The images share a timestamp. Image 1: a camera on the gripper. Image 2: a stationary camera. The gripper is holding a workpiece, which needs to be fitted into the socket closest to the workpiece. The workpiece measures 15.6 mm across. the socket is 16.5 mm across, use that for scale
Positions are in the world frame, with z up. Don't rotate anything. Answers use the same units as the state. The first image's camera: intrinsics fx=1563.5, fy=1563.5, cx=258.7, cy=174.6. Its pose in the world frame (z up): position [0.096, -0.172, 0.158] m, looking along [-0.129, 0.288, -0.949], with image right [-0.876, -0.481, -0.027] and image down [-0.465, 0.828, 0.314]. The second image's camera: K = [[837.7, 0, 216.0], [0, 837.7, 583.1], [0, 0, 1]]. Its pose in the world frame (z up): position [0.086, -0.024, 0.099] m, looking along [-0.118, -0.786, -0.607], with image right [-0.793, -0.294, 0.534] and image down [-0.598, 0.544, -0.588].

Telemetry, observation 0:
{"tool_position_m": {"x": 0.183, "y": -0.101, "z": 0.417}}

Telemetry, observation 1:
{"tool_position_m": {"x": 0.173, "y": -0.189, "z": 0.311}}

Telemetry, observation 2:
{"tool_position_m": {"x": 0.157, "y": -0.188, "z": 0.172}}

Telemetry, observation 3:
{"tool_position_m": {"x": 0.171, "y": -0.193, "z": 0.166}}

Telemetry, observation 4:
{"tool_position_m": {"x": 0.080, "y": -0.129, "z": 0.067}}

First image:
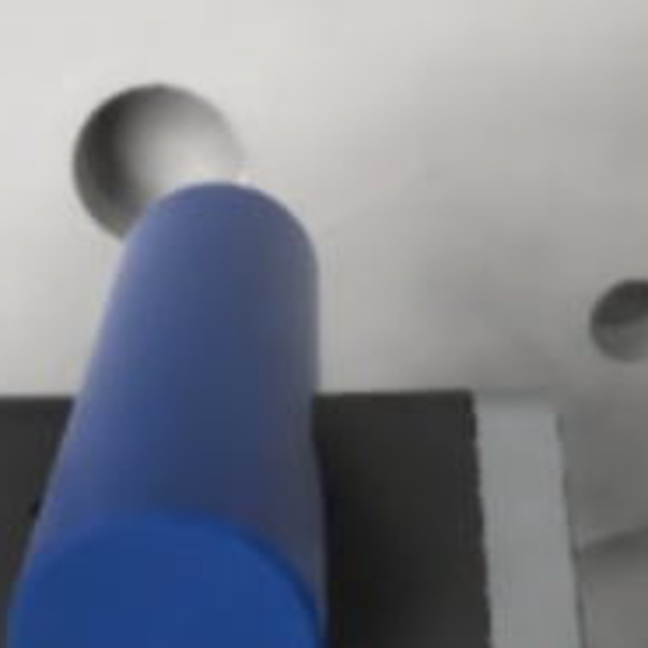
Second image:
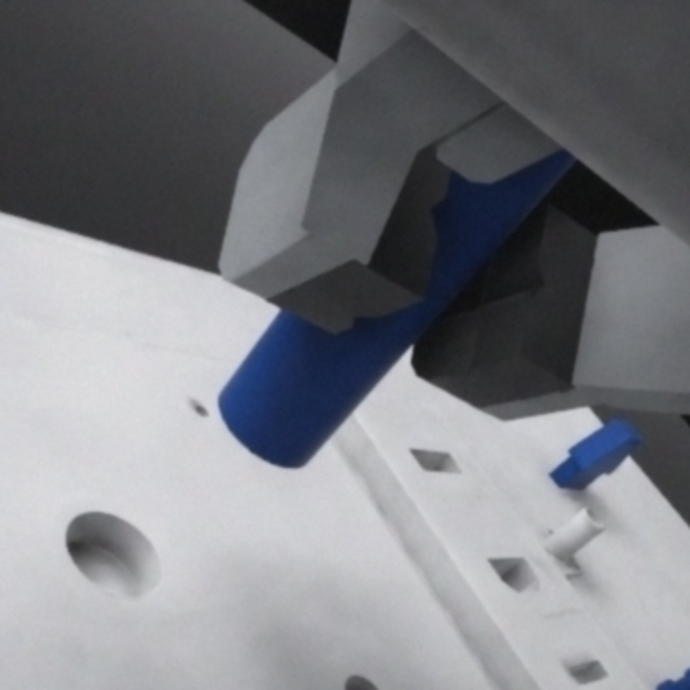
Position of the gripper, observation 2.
{"x": 0.157, "y": -0.188, "z": 0.172}
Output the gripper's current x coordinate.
0.080
